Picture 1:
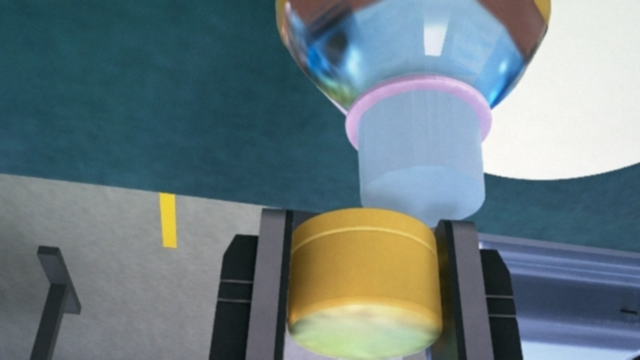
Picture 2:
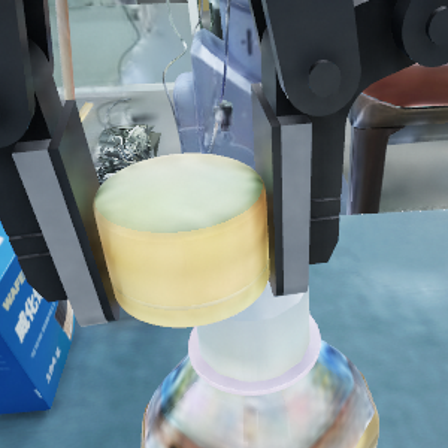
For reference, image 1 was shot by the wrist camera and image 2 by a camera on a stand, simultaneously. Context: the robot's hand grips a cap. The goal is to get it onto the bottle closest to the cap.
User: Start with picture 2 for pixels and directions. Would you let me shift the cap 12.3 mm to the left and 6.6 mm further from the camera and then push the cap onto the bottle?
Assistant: No. That move goes the wrong way. Shift the cap 12.3 mm to the right and 6.6 mm further from the camera. Then slide it straight on.
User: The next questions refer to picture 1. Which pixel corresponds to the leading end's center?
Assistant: x=362, y=244
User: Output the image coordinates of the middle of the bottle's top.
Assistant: x=422, y=199
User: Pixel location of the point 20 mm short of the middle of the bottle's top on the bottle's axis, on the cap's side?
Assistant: x=426, y=283
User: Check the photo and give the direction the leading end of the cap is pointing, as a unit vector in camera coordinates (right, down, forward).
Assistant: [0.02, -0.83, 0.56]
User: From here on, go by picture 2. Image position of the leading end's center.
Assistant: x=193, y=276
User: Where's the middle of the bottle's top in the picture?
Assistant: x=250, y=281
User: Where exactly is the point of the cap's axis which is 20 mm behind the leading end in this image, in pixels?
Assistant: x=179, y=190
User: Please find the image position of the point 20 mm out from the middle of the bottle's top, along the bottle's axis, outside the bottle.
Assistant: x=243, y=207
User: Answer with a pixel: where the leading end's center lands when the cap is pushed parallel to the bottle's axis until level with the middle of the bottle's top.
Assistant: x=198, y=307
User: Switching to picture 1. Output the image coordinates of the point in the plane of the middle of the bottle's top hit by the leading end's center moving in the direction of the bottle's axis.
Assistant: x=362, y=210
